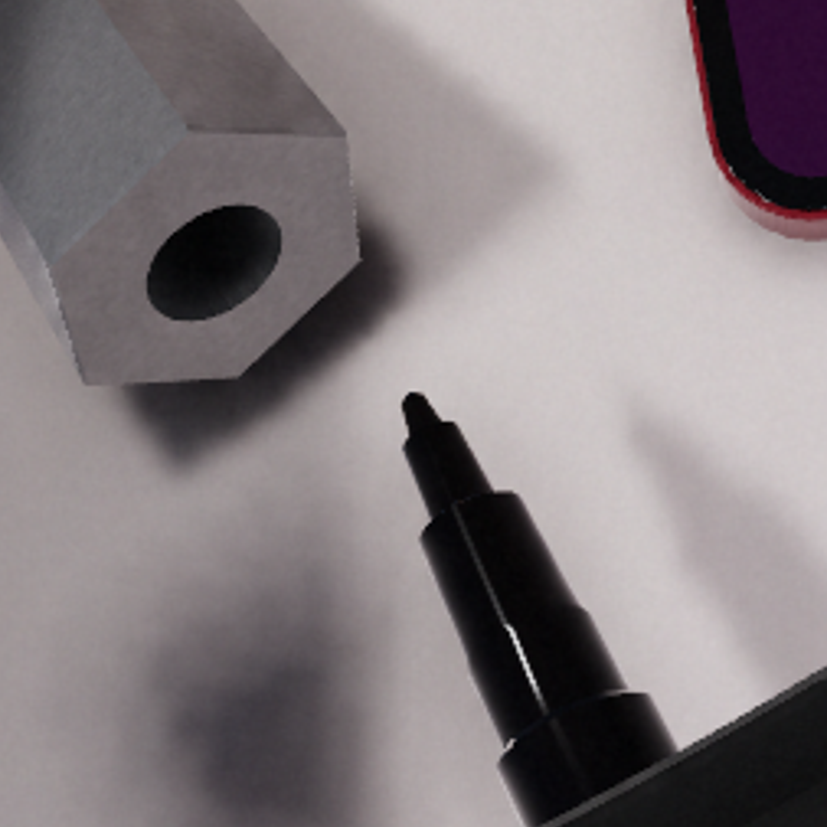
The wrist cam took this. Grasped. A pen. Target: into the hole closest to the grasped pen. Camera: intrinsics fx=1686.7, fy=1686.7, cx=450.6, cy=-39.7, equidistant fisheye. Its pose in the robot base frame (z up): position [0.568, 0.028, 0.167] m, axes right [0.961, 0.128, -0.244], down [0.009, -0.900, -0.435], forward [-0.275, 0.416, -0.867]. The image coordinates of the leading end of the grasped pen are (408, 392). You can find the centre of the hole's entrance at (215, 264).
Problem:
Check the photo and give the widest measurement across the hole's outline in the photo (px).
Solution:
150

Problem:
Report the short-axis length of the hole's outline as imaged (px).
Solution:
97

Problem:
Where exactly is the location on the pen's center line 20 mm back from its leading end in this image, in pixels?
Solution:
(493, 570)

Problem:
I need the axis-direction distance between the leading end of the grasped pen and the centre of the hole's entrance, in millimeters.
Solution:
21.5

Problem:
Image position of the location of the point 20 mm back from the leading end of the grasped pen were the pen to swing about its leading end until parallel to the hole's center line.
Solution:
(528, 544)

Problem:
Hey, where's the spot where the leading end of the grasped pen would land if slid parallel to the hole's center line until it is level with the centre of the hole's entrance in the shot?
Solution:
(298, 248)

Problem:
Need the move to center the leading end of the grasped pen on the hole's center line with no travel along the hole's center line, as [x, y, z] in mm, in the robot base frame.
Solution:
[-5.9, -3.9, 6.3]

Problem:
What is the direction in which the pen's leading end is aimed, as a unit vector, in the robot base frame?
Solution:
[-0.56, 0.80, -0.22]

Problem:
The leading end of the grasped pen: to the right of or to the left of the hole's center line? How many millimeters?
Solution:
7.6 mm right

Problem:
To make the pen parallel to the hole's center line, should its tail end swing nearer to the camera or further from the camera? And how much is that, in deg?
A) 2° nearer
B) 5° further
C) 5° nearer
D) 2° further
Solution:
A

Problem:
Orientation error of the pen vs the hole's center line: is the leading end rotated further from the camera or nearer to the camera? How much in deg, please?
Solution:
2° nearer

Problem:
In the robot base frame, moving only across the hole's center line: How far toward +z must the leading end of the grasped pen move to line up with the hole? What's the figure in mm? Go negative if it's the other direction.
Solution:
6.3

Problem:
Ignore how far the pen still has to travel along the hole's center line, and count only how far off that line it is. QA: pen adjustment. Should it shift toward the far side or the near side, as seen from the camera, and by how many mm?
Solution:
Near side, 5.6 mm

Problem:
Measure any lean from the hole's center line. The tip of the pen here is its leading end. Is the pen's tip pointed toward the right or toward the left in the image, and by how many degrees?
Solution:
Toward the right, 11°

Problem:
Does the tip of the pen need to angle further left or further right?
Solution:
Further left
